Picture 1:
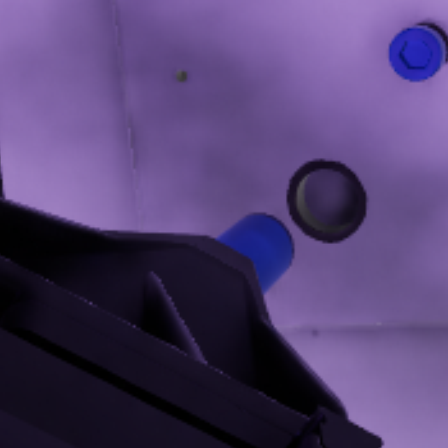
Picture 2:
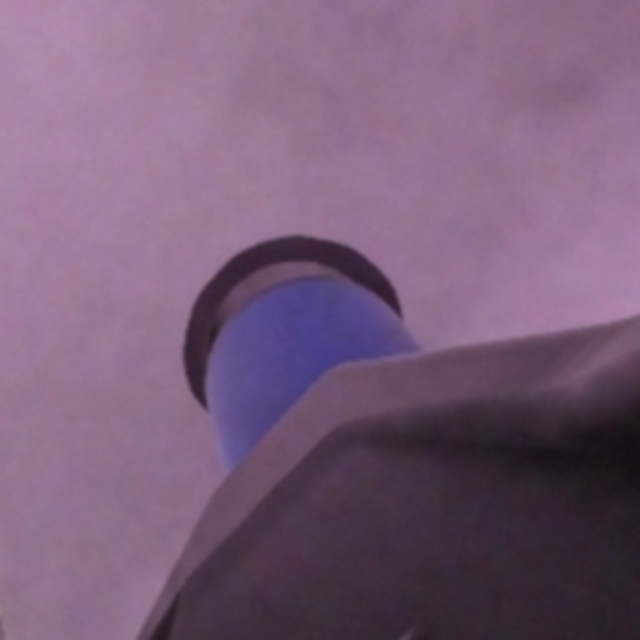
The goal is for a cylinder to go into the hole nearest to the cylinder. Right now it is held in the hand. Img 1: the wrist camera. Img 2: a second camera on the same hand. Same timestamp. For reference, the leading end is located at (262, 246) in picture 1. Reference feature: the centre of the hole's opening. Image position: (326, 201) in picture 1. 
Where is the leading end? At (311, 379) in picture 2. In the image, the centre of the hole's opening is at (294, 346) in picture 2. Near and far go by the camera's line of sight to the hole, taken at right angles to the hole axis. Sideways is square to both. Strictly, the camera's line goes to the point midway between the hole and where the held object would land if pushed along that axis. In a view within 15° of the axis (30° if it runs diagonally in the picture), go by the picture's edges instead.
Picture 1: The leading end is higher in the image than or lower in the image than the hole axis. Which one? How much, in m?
0.004 m lower
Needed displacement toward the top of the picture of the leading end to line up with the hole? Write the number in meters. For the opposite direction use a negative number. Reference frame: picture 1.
0.004
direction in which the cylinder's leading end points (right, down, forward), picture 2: [-0.12, -0.12, 0.99]
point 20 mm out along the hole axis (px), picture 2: (329, 414)
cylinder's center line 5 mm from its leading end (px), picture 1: (255, 252)
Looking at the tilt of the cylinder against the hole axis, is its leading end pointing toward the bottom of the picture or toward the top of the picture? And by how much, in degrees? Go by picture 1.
1° up
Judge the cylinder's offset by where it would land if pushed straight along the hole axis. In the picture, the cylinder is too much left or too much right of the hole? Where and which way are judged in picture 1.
Too much left
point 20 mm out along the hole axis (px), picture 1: (307, 220)
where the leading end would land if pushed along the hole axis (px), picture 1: (299, 212)
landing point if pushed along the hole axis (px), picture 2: (257, 274)
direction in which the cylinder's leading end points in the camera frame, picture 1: [0.31, -0.02, 0.95]
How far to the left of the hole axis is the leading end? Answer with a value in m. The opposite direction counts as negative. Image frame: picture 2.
0.000
